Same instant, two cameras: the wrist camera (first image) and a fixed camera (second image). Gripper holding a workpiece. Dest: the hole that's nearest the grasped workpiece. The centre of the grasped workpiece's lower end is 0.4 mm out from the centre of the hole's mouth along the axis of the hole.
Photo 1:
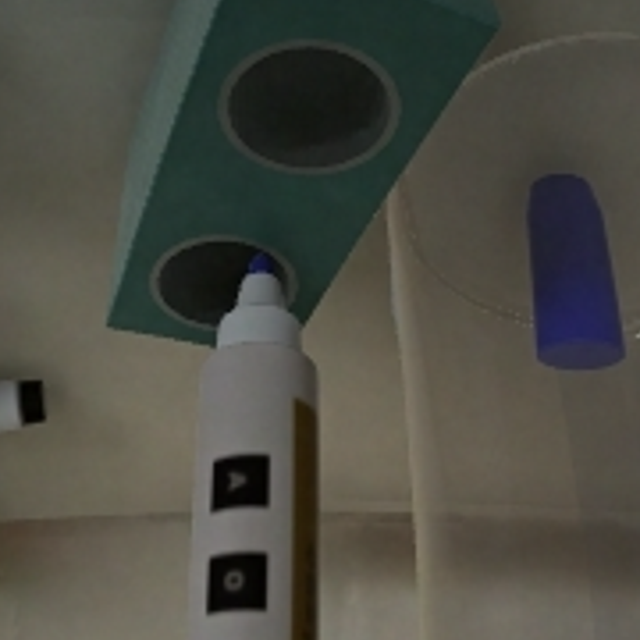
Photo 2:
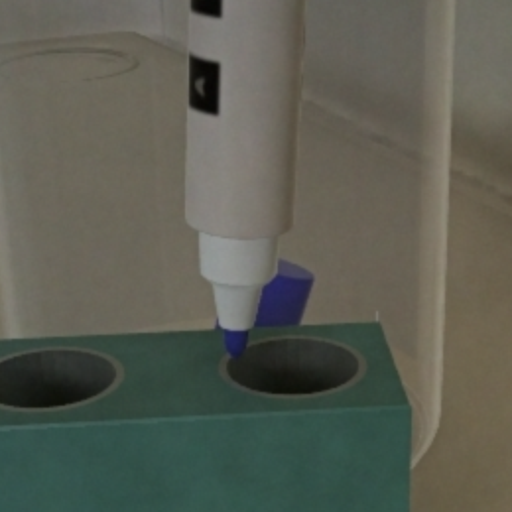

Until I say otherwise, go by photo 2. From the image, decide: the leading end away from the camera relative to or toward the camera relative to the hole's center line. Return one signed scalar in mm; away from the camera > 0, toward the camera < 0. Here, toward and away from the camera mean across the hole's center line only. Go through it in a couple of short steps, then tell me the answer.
Photo 2: leading end at (235, 357), hole at (292, 365)
Photo 1: leading end at (261, 256), hole at (223, 285)
Let g be the gap along the axis, d the offset away from photo 2's camera, and s the offset to the right in photo 2
s ≈ -9.4 mm
In photo 2 it looks 1.5 mm out along the axis: 0.91 g + 0.42 d + 0.01 s = 1.5
In photo 1 it looks 5.8 mm across the axis (right is positive): 0.95 d - 0.32 s = 5.8
Solving: g = 0.4 mm, d = 2.9 mm
Final answer: 2.9
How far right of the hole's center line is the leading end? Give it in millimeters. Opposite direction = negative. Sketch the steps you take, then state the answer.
Leading end at (235, 357), hole at (292, 365)
Gap along the axis ≈ 0.4 mm
Pushed straight in, it lands at (235, 359)
Its miss has a component of 57.4 px left
Scale that way ≈ 6.09 px/mm
Offset = 57.4 / 6.09 = 9.4 mm
Final answer: -9.4
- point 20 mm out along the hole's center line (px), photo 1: (220, 377)
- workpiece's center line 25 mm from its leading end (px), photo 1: (259, 382)
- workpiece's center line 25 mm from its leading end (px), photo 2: (240, 212)
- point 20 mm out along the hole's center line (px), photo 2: (290, 250)
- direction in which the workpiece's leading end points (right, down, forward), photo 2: [-0.06, 0.91, 0.42]
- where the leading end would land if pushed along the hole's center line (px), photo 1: (261, 254)
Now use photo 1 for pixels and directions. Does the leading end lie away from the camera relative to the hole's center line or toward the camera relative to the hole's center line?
toward
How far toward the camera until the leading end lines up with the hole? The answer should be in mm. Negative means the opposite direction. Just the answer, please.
-7.8
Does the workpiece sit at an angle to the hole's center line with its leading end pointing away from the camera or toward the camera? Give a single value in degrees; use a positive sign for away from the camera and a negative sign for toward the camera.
-4
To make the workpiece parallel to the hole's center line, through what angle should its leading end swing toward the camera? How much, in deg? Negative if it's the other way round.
-4
